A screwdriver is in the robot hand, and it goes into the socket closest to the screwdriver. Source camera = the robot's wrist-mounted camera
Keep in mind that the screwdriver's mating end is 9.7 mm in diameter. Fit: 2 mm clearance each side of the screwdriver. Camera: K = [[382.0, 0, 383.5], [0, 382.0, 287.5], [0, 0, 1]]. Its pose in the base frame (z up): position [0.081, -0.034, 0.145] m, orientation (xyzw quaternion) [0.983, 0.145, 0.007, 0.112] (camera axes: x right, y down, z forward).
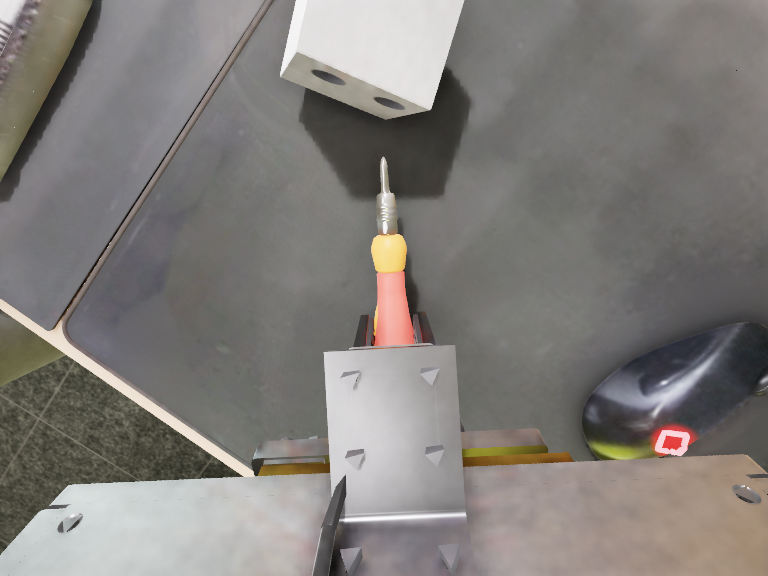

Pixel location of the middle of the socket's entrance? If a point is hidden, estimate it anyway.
[389, 103]
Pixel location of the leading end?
[383, 156]
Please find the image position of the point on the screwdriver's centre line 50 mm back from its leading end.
[390, 266]
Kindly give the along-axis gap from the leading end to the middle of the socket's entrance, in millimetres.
22.1 mm
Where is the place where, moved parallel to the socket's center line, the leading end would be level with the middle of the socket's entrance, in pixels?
[397, 106]
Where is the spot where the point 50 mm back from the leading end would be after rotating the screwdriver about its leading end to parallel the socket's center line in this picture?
[353, 262]
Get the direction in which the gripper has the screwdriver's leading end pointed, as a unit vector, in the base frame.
[-0.35, 0.94, -0.01]
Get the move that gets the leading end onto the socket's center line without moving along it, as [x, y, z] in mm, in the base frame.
[-3.9, 0.0, -0.2]
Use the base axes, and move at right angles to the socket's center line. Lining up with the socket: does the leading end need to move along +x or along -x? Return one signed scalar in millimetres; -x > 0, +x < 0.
+3.9
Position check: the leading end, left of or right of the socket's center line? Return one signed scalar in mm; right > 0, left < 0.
+3.9
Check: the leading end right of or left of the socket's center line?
Right
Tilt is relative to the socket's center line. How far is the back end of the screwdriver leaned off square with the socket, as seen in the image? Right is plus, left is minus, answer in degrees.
20°
